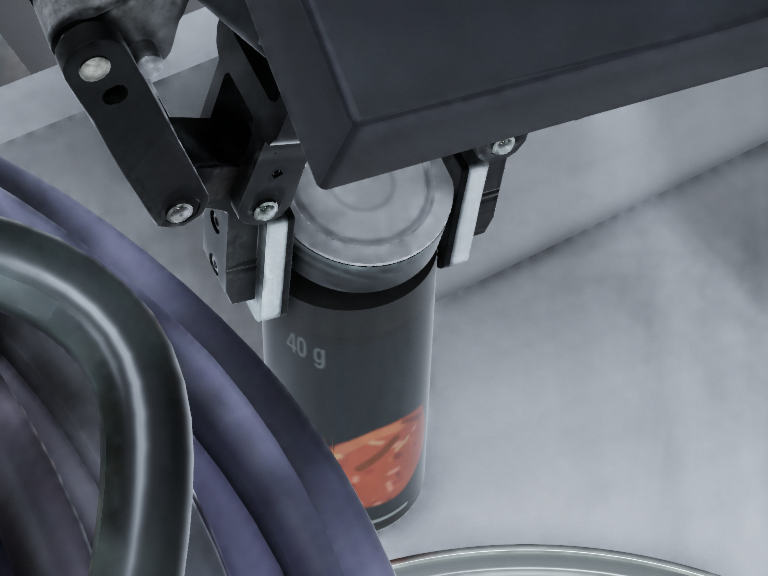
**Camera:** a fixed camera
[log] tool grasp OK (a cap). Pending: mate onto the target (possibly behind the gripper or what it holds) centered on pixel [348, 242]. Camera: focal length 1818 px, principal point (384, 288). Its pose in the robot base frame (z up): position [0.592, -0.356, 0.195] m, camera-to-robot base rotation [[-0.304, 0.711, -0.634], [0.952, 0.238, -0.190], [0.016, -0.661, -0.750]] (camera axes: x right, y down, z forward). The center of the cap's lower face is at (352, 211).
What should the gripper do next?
Swing the cap's back end 8° to the left and 14° away from the viewer, pivoting on its leading end. Shift the cap 1.1 mm to the left and 1.3 mm toward the viewer. Then guide it straight on.
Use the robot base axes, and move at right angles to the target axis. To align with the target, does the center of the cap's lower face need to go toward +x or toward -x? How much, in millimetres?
+x, 1.5 mm
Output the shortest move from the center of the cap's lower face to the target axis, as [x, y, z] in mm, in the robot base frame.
[1.5, -0.6, 0.0]
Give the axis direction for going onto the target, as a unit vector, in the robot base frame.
[0.00, 0.00, -1.00]
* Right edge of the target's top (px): (438, 242)
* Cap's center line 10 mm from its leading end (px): (359, 188)
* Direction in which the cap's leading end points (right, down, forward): [-0.16, 0.46, 0.87]
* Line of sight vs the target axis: 43°
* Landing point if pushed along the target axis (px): (352, 238)
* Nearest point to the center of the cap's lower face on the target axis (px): (348, 215)
